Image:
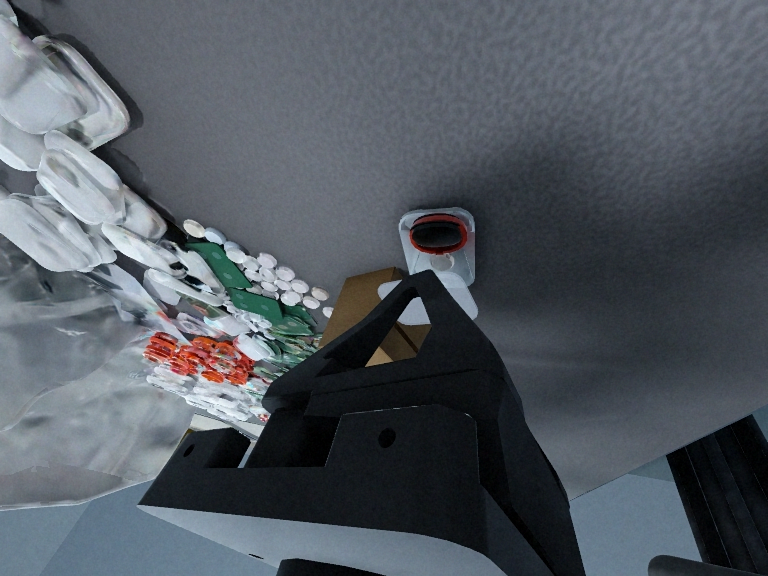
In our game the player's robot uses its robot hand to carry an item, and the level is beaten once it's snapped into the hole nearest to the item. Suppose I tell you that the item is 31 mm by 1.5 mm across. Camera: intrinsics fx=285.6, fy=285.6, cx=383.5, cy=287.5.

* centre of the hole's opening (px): [407, 339]
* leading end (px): [387, 306]
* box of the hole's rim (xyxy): [394, 321, 419, 356]
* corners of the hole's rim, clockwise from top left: [395, 321], [419, 350], [418, 356], [394, 326]
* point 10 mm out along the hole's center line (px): [422, 338]
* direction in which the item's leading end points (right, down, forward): [-0.79, 0.14, 0.60]
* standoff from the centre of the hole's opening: 1.1 mm
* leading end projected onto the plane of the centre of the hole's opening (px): [386, 306]

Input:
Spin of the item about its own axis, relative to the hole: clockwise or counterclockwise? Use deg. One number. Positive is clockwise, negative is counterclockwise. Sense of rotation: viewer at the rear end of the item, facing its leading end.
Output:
7

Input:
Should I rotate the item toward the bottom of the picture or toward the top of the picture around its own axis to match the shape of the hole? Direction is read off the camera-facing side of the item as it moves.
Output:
down

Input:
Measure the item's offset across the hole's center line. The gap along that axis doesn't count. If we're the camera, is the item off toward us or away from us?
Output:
toward us

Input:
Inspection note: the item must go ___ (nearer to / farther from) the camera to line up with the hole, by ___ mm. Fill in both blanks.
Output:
Farther from, 20.5 mm

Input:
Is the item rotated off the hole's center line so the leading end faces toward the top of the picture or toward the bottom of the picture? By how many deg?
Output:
up, 2°

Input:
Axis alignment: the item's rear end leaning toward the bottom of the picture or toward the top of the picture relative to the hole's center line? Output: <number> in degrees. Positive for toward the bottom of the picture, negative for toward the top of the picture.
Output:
2

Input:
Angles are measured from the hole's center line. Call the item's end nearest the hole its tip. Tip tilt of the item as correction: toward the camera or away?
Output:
As correction, the tip should be tilted 6° toward the camera.

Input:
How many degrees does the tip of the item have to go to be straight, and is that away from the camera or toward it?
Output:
6°, toward the camera

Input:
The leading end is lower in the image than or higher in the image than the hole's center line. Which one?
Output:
higher
